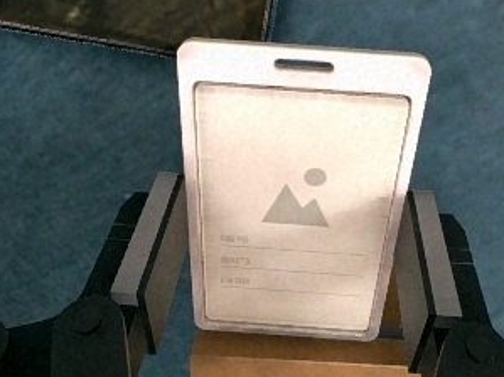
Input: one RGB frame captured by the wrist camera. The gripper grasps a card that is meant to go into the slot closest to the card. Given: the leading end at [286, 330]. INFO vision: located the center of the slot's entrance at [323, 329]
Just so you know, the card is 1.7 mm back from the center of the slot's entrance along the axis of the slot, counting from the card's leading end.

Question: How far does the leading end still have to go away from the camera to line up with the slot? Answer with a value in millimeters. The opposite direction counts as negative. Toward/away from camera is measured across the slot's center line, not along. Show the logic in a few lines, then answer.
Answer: Leading end at [286, 330], slot at [323, 329]
Gap along the axis ≈ 1.7 mm
Pushed straight in, it lands at [286, 334]
Its miss has a component of 7.9 px towards the camera
Scale that way ≈ 2.4 px/mm
Offset = 7.9 / 2.4 = 3.3 mm
Answer: 3.3

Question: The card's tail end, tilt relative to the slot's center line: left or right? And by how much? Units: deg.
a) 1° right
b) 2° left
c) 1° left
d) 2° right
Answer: d

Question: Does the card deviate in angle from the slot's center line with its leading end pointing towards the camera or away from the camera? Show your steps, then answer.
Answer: Leading end at [286, 330]
50 mm back along its center line: [294, 204]
If it were straight, that would be at [291, 186]
The difference has a component of 14.9 px towards the camera
At about 1.89 px/mm, that's 14.9 / 1.89 = 7.9 mm
Its tail end leans asin(7.9 / 50) = 9° that way, so its leading end points away from the camera
Answer: Away
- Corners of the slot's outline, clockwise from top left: [235, 318], [411, 328], [414, 340], [232, 330]
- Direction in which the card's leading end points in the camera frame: [-0.06, 0.87, 0.50]
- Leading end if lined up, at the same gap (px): [323, 324]
